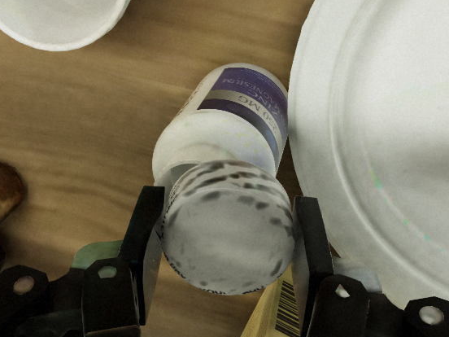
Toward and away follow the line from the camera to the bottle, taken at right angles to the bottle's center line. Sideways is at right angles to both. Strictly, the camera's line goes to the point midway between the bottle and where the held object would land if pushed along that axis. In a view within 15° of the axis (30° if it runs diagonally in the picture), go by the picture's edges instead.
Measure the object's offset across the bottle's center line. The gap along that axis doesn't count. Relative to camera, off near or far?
Near
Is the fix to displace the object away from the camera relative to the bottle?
Yes
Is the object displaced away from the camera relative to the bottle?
No
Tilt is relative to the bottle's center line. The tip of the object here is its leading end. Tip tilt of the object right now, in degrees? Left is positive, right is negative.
+9.7°
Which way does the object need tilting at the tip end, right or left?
Right
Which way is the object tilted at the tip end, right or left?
Left
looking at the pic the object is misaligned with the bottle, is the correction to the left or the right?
to the left
